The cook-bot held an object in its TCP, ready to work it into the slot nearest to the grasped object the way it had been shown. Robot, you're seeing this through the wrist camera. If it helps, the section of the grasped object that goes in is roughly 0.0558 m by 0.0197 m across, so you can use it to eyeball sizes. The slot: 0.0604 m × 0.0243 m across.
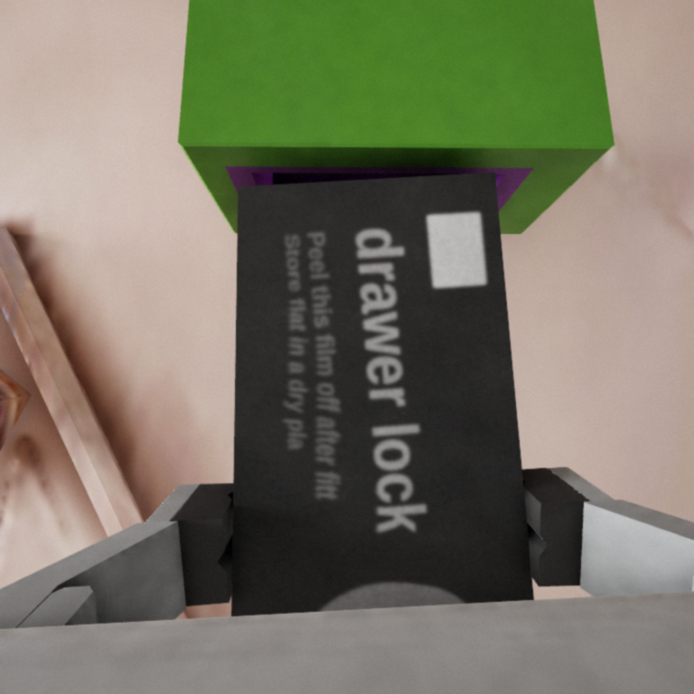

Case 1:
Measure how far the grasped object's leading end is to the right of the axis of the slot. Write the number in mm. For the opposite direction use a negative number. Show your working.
Leading end at [364, 196], slot at [374, 202]
Gap along the axis ≈ 5.7 mm
Pushed straight in, it lands at [363, 174]
Its miss has a component of 10.4 px to the left
Scale that way ≈ 3.95 px/mm
Offset = 10.4 / 3.95 = 2.6 mm
So: -2.6
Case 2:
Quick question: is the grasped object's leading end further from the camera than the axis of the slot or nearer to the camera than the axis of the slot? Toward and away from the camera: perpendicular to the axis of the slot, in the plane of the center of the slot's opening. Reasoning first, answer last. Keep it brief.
Leading end at [364, 196], slot at [374, 202]
Gap along the axis ≈ 5.7 mm
Pushed straight in, it lands at [363, 174]
Its miss has a component of 28.0 px nearer to the camera
Scale that way ≈ 2.34 px/mm
Offset = 28.0 / 2.34 = 12.0 mm
So: Nearer
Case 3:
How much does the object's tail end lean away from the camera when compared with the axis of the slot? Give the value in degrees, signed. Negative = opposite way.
9
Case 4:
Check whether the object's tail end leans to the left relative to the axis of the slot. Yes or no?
No
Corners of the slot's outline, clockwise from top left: [251, 172], [506, 173], [469, 224], [271, 224]
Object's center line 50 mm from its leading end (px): [373, 409]
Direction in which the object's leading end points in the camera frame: [-0.04, -1.00, 0.02]
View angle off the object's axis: 66°
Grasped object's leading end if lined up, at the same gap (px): [375, 221]
